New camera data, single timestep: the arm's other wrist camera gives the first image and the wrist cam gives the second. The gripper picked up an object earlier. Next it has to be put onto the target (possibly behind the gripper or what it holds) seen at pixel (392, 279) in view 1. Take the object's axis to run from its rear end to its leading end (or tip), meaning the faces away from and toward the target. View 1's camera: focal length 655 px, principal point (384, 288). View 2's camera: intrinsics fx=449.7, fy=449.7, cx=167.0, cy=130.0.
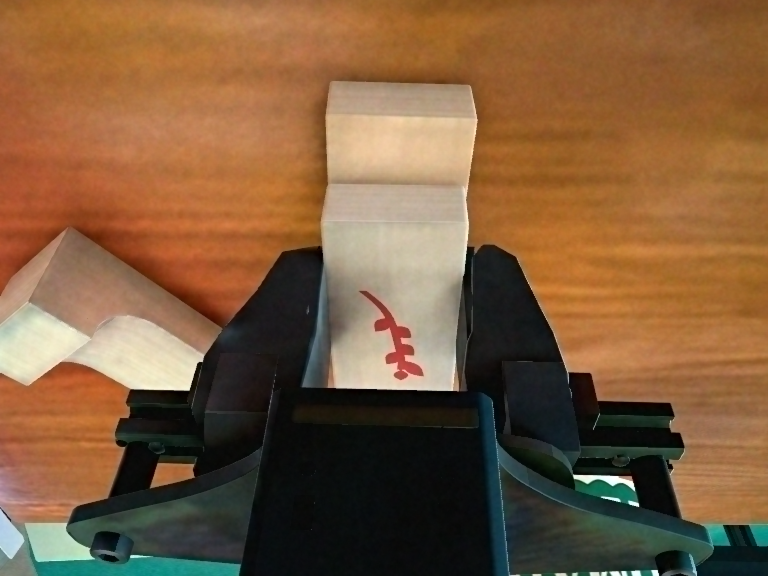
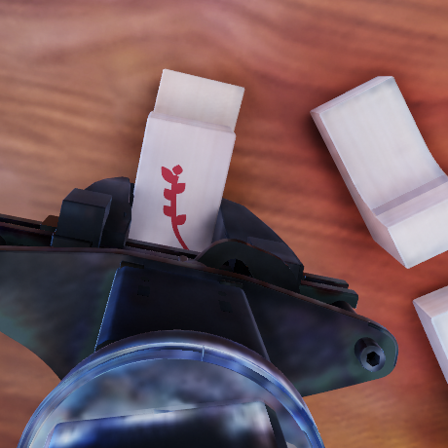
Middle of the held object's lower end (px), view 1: (394, 290)
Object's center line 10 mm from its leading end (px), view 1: (394, 318)
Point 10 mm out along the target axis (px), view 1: (393, 308)
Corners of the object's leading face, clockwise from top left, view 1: (326, 182), (465, 184), (448, 374), (340, 372)
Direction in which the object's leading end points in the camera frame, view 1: [0.03, -0.66, 0.75]
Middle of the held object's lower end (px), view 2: (174, 198)
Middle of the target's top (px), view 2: (175, 195)
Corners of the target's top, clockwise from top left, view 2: (162, 67), (246, 87), (187, 315), (109, 296)
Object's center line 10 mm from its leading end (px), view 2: (174, 207)
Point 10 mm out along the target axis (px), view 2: (175, 202)
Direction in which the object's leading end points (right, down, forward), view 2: [0.02, -0.18, 0.98]
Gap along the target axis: 4.0 mm
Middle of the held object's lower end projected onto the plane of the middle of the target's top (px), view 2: (174, 195)
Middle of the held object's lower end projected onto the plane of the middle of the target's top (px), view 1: (394, 278)

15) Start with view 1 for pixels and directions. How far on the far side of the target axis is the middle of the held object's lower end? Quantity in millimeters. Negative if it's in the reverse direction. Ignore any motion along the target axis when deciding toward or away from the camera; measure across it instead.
-0.2

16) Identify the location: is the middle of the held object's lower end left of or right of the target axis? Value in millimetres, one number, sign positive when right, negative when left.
0.4

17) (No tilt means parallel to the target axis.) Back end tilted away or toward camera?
toward

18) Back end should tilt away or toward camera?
away

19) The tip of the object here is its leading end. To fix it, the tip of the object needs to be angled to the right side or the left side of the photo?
It needs to be angled to the left side.

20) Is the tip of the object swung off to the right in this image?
Yes.

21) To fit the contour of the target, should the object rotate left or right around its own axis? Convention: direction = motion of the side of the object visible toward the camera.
Right

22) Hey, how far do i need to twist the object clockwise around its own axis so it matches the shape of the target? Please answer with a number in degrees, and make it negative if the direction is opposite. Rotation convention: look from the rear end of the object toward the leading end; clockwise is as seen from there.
2
